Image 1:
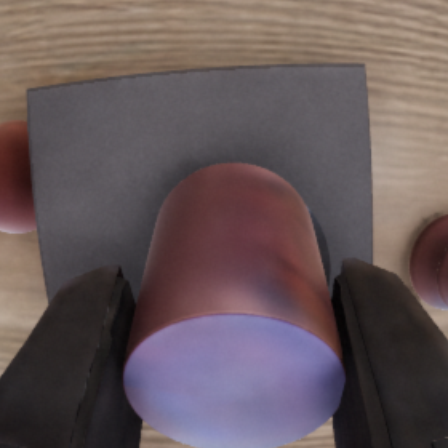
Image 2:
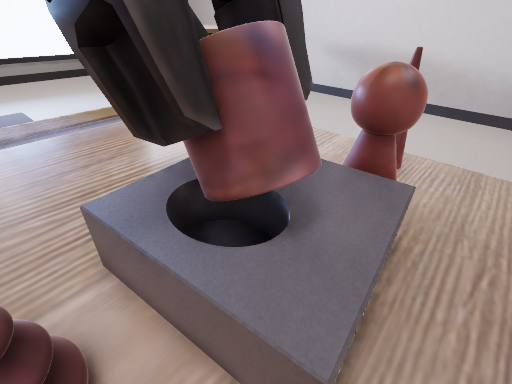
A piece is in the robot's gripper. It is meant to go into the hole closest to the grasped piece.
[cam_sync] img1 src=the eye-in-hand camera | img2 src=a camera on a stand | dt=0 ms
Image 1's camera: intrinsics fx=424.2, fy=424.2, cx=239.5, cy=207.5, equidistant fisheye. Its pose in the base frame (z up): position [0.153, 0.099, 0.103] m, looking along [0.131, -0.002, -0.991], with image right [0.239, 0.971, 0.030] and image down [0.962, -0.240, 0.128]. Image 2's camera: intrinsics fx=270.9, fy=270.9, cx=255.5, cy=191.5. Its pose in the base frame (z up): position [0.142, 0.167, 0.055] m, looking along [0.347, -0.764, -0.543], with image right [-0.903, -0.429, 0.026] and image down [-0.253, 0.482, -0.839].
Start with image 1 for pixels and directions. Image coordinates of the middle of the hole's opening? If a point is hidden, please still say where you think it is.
(255, 273)

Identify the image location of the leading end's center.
(234, 243)

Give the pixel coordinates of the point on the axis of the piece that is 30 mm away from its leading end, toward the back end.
(233, 349)

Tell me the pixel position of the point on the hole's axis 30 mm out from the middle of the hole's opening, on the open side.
(265, 316)

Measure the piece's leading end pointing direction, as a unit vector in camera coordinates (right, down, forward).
[0.00, -0.54, 0.84]

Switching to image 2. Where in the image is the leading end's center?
(260, 180)

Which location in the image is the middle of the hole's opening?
(227, 204)

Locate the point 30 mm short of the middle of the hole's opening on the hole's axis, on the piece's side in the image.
(224, 123)

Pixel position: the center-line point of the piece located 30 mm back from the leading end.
(231, 87)

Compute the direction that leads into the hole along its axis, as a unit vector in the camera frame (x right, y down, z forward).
[-0.03, 0.84, 0.54]

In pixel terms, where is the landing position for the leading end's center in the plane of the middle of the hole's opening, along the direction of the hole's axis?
(259, 209)

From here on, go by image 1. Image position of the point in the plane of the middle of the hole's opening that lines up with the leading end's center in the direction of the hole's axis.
(233, 233)

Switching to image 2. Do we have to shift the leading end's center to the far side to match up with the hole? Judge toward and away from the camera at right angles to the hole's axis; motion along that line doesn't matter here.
yes

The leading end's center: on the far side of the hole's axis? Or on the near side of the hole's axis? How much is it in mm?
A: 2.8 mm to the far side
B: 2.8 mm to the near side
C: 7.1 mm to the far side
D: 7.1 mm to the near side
B

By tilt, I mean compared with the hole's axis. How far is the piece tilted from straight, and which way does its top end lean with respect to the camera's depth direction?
18.6 degrees, top end away from the camera

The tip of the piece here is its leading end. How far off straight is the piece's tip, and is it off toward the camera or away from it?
18.6°, toward the camera

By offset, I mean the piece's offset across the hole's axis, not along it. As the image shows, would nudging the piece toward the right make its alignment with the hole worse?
Yes

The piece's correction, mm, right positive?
-11.5 mm

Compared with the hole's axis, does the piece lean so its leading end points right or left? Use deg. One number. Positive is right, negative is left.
18.0

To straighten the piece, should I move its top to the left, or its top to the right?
Top to the right
